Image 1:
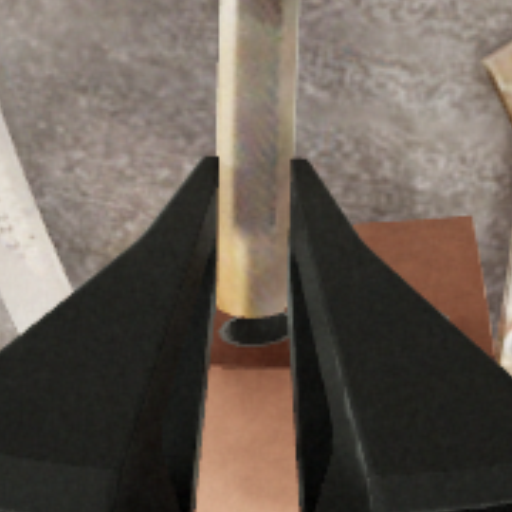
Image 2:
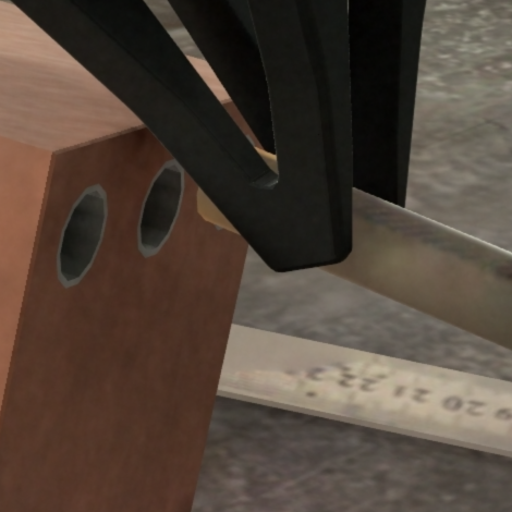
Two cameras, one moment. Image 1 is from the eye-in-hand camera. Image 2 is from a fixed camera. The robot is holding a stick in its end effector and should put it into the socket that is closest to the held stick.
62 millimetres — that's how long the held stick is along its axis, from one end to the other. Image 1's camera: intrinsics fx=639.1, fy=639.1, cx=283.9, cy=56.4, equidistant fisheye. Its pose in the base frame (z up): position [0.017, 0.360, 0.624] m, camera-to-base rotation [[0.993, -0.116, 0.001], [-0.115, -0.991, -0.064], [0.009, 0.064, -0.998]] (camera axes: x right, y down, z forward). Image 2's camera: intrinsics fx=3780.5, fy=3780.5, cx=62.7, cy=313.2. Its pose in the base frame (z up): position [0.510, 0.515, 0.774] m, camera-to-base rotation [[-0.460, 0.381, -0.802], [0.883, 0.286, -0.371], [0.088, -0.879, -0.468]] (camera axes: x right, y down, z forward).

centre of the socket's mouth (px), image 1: (259, 327)
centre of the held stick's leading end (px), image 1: (251, 302)
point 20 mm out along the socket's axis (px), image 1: (247, 239)
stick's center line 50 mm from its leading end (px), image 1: (257, 37)
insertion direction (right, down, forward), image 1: [0.12, 0.99, 0.06]
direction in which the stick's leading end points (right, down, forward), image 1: [-0.03, 1.00, 0.04]
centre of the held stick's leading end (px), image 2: (221, 179)
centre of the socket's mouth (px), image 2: (161, 207)
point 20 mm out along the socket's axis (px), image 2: (272, 242)
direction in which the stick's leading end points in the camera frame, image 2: [-0.81, -0.36, 0.47]
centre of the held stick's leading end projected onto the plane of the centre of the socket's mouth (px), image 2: (166, 162)
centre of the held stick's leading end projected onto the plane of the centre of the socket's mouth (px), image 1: (258, 346)
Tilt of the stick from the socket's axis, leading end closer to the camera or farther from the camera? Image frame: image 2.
farther
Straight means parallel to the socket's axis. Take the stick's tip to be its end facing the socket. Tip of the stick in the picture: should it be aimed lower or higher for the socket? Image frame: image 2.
lower
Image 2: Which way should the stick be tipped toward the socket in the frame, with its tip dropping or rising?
dropping
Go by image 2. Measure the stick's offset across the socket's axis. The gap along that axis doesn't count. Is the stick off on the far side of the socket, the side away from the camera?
No
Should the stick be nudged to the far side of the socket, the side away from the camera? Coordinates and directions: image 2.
Yes
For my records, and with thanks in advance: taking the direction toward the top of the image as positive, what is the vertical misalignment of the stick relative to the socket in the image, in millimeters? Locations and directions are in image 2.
+7.1 mm
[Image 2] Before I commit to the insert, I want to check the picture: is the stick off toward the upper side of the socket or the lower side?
It's off toward the upper side in the picture.
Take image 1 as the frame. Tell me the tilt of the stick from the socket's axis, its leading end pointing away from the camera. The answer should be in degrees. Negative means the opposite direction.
-1
